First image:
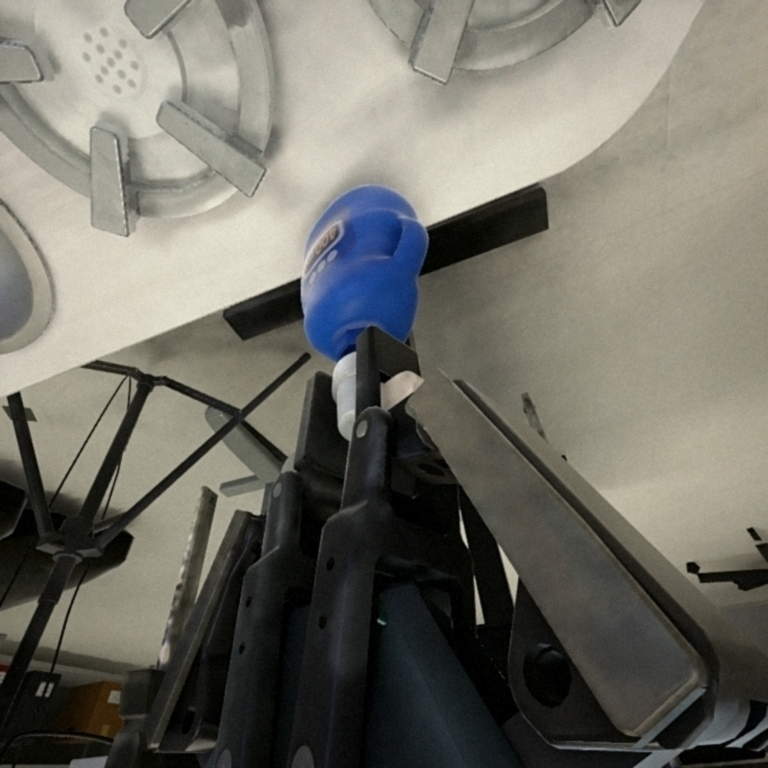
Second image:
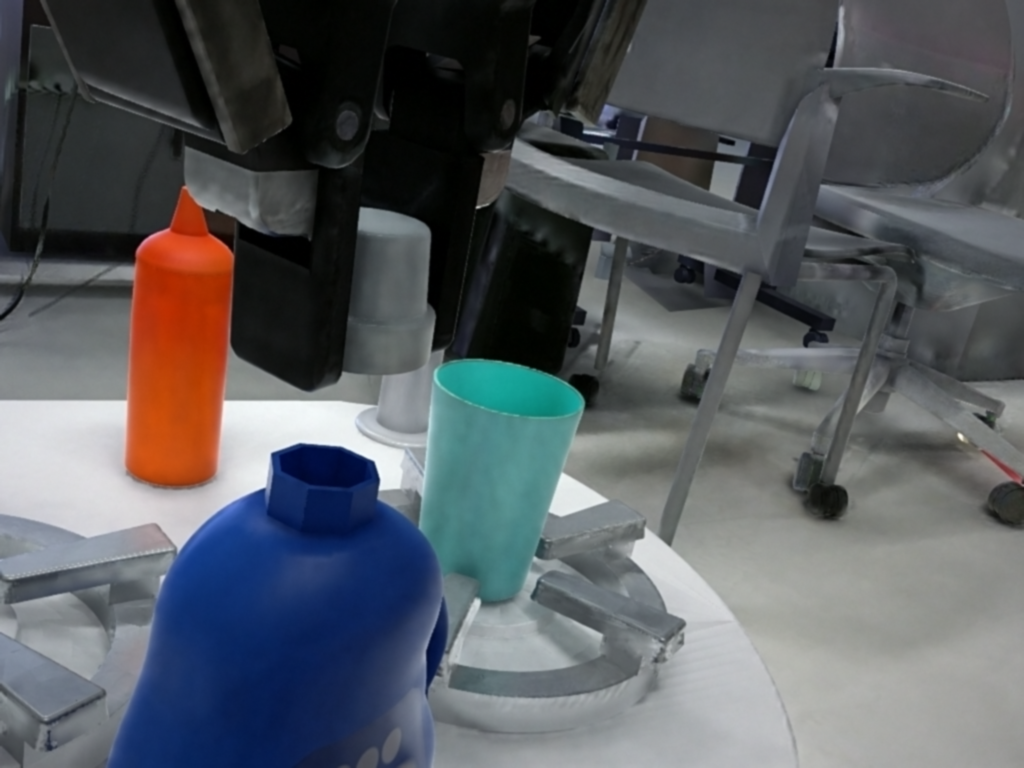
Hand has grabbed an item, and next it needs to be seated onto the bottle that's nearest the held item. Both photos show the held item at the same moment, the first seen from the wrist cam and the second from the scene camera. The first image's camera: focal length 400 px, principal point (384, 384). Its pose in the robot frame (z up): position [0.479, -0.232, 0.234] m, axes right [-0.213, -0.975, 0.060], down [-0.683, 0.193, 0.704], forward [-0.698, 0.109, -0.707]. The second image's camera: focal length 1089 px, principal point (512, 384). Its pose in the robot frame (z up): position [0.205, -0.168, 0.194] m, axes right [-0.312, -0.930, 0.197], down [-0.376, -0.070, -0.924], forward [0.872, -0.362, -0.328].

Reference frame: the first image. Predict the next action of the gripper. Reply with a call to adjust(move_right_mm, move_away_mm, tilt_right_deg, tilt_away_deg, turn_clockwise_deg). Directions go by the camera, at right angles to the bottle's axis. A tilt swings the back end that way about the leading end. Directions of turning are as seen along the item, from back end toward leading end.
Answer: adjust(-2.8, 8.6, 2, 0, 0)
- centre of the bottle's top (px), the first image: (360, 358)
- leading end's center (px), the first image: (368, 375)
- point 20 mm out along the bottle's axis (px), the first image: (361, 394)
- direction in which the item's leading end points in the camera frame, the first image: [-0.03, -0.71, 0.71]
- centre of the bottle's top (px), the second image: (325, 466)
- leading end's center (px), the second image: (359, 350)
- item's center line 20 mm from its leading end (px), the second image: (373, 240)
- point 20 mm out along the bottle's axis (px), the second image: (342, 359)
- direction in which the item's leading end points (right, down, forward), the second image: [-0.17, 0.93, 0.34]
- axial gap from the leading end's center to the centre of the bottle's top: 19 mm
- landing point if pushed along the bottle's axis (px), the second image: (343, 448)
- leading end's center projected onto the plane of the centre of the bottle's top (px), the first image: (367, 341)
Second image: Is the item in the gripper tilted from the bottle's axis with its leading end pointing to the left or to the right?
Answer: right
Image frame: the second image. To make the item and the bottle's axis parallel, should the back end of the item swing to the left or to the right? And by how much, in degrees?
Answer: right, 2°
